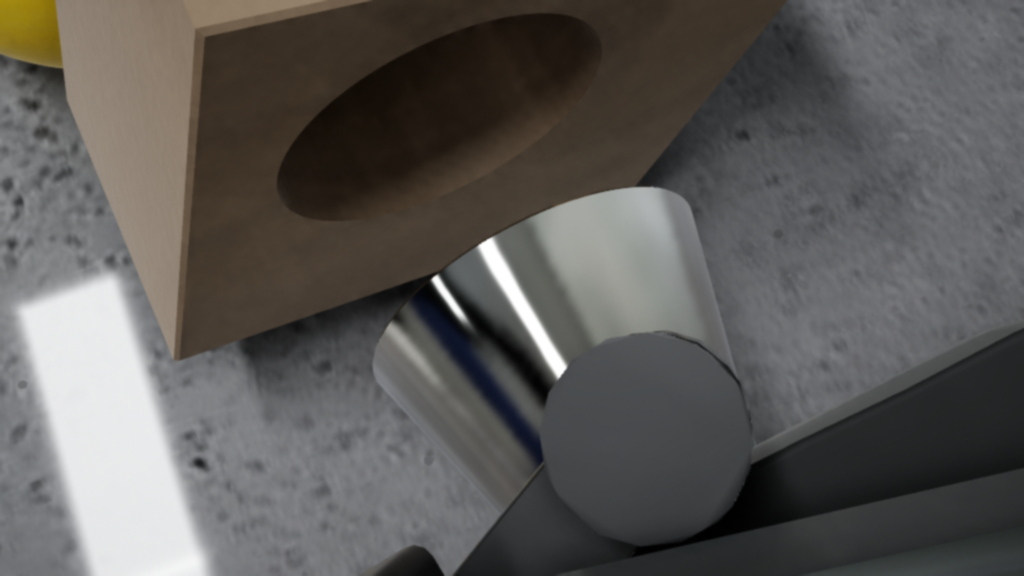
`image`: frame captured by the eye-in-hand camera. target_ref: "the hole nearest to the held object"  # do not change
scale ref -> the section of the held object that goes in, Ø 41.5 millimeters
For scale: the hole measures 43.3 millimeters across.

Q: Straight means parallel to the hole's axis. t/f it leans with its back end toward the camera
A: true
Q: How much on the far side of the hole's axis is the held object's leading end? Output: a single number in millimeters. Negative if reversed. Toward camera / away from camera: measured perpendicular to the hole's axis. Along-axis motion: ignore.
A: 0.3
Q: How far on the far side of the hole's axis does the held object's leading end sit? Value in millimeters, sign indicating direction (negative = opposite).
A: 0.3
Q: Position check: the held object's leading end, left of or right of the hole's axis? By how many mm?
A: right, 0.4 mm
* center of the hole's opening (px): (444, 127)
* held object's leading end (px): (536, 299)
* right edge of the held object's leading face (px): (691, 214)
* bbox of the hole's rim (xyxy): [277, 13, 600, 220]
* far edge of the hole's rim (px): (472, 181)
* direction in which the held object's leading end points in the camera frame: [-0.44, -0.80, 0.40]
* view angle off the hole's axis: 67 degrees
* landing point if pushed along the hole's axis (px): (447, 126)
